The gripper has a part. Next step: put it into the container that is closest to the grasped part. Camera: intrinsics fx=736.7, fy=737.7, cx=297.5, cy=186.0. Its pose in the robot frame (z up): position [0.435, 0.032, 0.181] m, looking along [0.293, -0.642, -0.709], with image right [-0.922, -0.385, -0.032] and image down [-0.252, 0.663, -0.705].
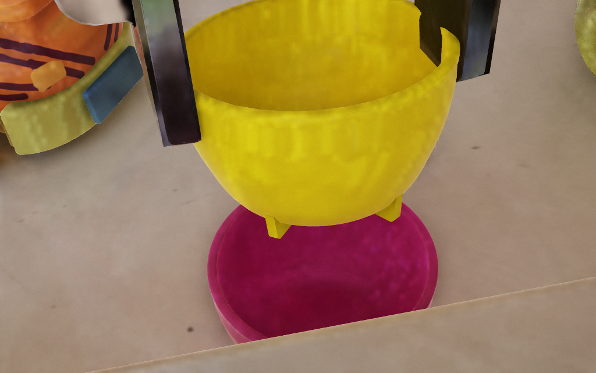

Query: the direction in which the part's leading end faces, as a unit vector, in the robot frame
[-0.11, 0.14, -0.98]
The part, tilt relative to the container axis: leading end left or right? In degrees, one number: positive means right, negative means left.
2.7
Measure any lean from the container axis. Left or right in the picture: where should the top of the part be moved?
Right
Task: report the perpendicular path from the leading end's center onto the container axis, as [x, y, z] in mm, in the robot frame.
[0.2, -0.2, 0.0]
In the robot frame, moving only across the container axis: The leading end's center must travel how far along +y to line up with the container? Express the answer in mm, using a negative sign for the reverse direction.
-0.2
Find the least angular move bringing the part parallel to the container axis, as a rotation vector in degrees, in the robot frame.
[-8, -6, 0]
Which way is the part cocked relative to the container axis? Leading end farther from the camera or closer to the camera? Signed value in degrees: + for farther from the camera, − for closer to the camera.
-9.7
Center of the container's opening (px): [321, 256]
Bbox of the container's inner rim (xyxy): [216, 181, 428, 348]
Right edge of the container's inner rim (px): [429, 255]
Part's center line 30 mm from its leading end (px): [312, 62]
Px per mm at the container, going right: 3.9
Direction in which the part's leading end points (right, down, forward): [0.08, 0.81, 0.58]
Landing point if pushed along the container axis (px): [322, 257]
